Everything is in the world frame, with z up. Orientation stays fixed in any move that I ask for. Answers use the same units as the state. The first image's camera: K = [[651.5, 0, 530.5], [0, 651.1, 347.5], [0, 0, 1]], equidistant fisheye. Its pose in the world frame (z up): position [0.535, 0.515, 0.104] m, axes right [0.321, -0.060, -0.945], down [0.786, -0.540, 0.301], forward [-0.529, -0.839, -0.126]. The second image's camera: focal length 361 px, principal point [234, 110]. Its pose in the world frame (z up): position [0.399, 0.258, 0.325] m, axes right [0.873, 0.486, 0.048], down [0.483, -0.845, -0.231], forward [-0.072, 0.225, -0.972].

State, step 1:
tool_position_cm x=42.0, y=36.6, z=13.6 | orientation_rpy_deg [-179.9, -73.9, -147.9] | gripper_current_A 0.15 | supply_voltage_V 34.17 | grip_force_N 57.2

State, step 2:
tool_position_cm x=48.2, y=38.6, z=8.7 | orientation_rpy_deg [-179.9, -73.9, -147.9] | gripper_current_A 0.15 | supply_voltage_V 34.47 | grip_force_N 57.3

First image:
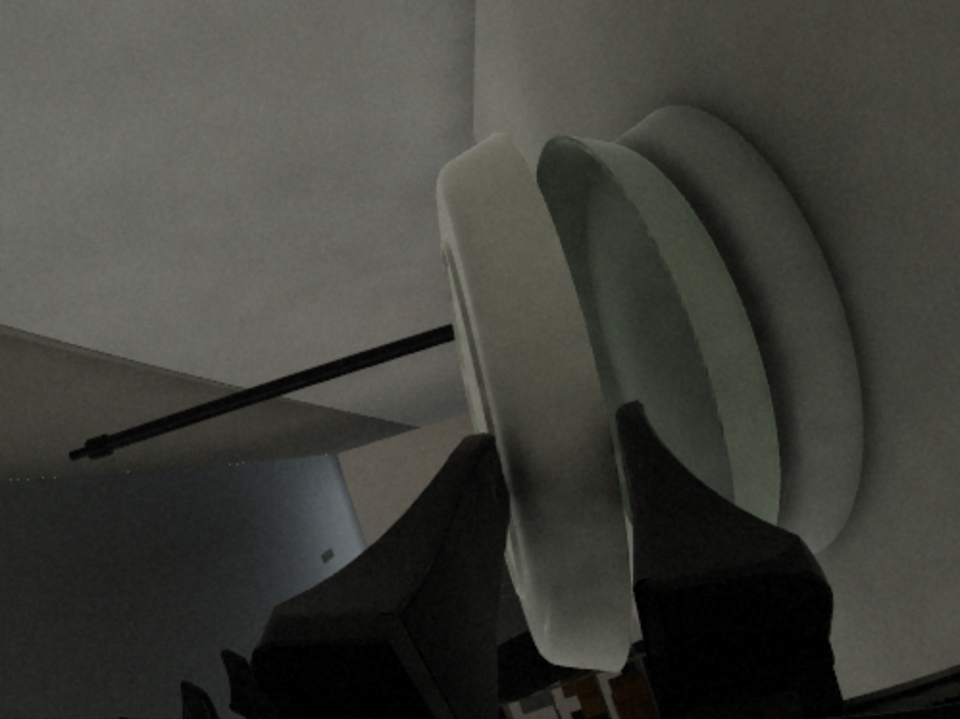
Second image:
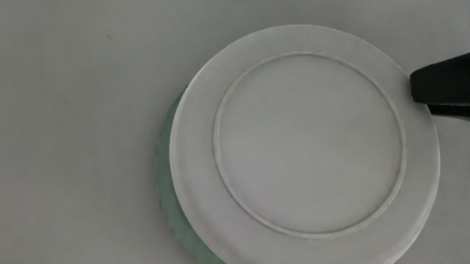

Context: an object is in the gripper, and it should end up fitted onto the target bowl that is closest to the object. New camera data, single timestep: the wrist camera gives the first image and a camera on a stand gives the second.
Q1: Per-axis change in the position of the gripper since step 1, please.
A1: x=6.2, y=2.0, z=-4.9
